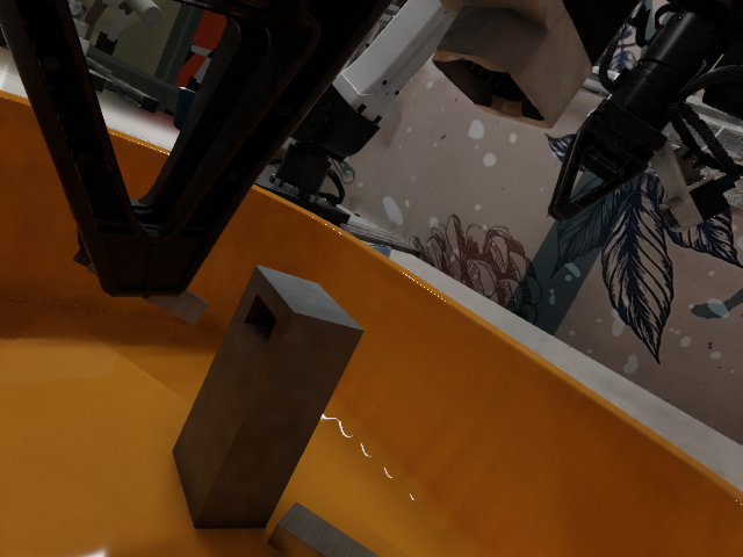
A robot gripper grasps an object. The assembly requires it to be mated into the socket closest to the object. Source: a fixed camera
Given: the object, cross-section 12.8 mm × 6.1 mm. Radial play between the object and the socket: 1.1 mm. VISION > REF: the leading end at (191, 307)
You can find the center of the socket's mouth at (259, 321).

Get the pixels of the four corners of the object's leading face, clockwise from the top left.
(187, 290), (208, 302), (194, 325), (174, 312)
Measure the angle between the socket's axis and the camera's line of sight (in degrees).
64
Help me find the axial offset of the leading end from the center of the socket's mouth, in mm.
13.9
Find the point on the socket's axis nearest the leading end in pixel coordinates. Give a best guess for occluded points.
(205, 308)
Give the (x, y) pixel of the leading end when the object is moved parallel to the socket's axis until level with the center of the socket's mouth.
(243, 320)
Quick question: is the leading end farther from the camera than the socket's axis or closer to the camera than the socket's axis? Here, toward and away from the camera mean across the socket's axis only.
Farther
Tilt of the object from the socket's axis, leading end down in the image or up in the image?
Down
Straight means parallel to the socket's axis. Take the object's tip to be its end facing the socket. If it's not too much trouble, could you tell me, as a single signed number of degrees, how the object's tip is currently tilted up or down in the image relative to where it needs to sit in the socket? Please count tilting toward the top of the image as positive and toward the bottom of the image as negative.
-13°
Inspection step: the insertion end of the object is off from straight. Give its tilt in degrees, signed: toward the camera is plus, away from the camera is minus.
-8°
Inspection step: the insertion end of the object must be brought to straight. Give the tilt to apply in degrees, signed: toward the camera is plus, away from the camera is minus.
8°
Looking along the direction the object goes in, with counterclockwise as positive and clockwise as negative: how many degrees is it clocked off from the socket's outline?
15°
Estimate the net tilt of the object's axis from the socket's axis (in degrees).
15
